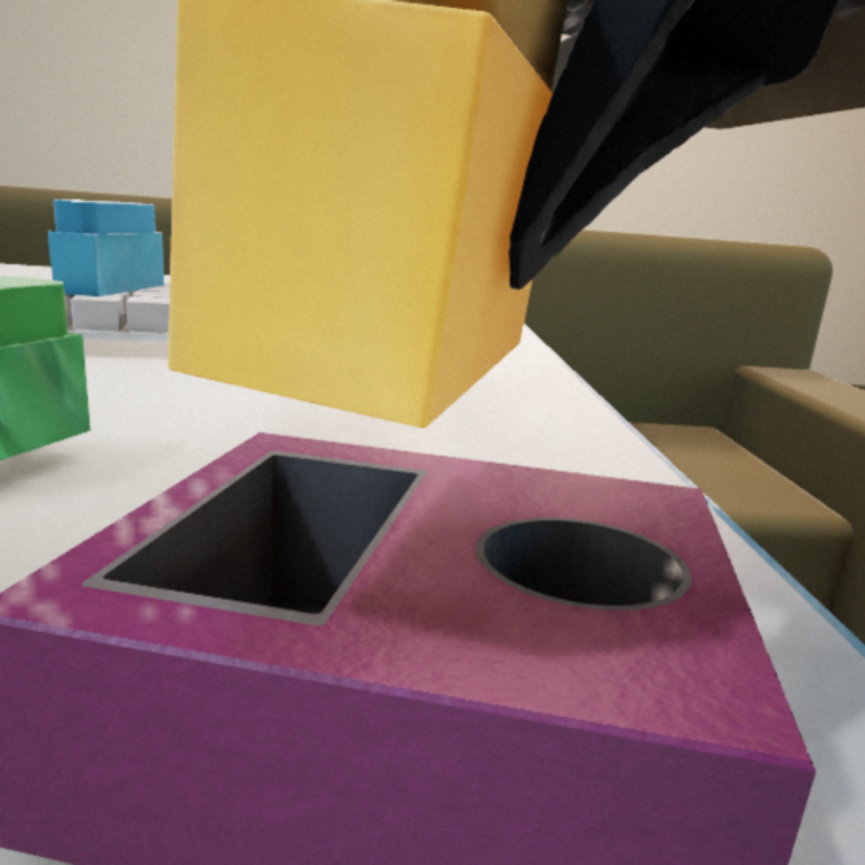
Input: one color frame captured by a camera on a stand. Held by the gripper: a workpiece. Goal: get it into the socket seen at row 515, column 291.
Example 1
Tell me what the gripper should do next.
Tilt the workpiece's rear end 4 deg to the left and 2 deg further from the camera, pivoting on its bottom. Twist it 4 deg anticlockwise, as seen from its rear end. Shift the workpiece 14 mm to the left and 18 mm further from the camera. Then guide it straight in.
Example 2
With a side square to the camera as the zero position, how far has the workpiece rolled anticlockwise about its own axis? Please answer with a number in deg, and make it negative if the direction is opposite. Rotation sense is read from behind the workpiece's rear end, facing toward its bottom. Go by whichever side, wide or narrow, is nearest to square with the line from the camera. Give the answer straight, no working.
-17
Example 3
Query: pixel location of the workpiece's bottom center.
(382, 354)
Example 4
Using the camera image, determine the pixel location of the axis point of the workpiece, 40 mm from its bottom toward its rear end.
(423, 41)
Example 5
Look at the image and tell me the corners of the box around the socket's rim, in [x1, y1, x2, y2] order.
[100, 454, 419, 614]
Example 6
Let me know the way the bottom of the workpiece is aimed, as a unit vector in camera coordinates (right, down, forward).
[-0.15, 0.92, 0.37]
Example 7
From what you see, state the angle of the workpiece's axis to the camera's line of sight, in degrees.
78 deg
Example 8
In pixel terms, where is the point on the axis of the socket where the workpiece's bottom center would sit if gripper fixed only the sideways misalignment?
(292, 330)
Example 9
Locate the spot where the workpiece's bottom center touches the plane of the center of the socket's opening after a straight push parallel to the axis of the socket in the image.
(372, 559)
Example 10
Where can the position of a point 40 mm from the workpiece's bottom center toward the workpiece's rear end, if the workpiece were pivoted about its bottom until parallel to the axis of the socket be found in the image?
(398, 40)
